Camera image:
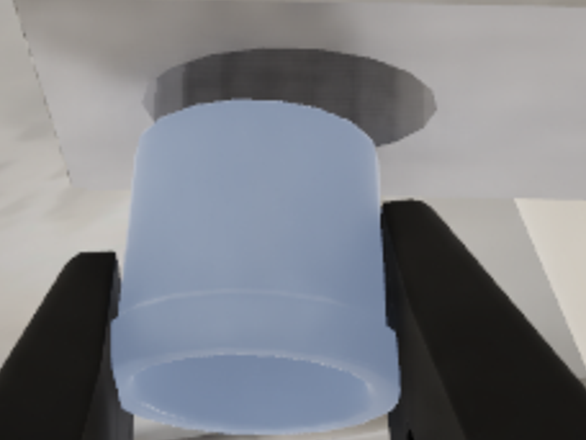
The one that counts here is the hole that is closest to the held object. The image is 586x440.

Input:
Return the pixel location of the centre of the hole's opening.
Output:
(289, 106)
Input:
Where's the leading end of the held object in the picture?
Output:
(256, 149)
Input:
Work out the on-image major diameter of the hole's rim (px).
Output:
295
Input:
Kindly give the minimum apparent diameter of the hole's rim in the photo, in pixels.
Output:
108
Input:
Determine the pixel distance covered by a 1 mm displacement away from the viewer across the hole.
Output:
5.3
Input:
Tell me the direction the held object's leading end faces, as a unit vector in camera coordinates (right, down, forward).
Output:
[0.03, -0.84, 0.54]
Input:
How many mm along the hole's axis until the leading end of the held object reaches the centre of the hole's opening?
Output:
3.3 mm
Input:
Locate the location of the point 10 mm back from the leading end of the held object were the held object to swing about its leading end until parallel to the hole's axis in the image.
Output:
(253, 292)
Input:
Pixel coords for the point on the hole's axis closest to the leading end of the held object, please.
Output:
(288, 150)
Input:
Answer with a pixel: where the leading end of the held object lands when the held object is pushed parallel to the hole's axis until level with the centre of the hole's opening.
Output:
(257, 105)
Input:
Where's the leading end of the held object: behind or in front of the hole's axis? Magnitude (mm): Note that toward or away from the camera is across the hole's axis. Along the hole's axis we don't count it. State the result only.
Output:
0.1 mm in front
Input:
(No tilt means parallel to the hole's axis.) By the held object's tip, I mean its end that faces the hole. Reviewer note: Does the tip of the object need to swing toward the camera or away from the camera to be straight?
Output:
The tip needs to swing 4.4° toward the camera.
